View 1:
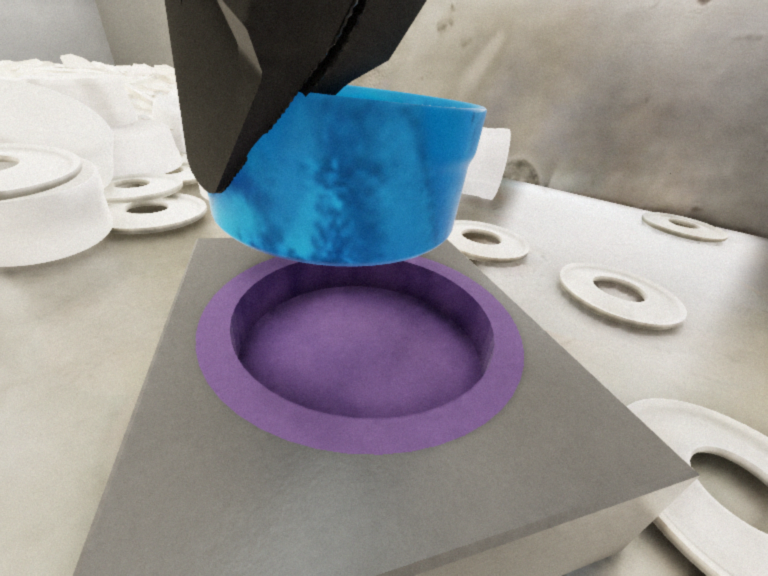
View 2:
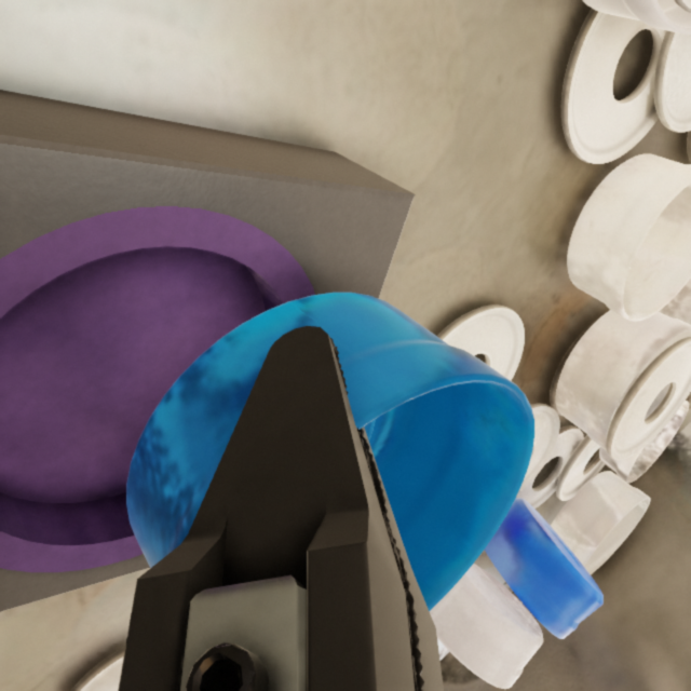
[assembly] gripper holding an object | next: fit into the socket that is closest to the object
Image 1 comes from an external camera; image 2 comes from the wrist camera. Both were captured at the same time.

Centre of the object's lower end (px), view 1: (338,217)
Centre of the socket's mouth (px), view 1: (366,311)
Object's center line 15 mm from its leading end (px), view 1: (340,154)
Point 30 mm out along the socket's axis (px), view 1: (377,187)
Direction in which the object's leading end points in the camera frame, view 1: [-0.11, 0.85, 0.52]
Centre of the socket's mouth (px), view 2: (147,409)
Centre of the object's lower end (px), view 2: (286,434)
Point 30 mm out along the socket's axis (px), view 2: (227,527)
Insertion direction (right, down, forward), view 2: [-0.58, -0.50, 0.64]
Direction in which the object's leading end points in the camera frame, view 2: [-0.58, -0.51, 0.64]
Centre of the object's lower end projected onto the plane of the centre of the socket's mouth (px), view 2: (238,379)
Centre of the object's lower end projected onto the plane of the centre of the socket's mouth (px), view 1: (336,277)

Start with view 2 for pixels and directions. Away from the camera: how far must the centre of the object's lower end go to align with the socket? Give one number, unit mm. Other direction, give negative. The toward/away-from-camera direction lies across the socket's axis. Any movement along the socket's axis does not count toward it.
-7.6

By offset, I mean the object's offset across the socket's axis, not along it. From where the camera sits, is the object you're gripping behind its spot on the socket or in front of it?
Behind

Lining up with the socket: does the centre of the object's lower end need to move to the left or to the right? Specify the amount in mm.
15.8 mm left

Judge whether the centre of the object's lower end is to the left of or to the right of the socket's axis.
Right
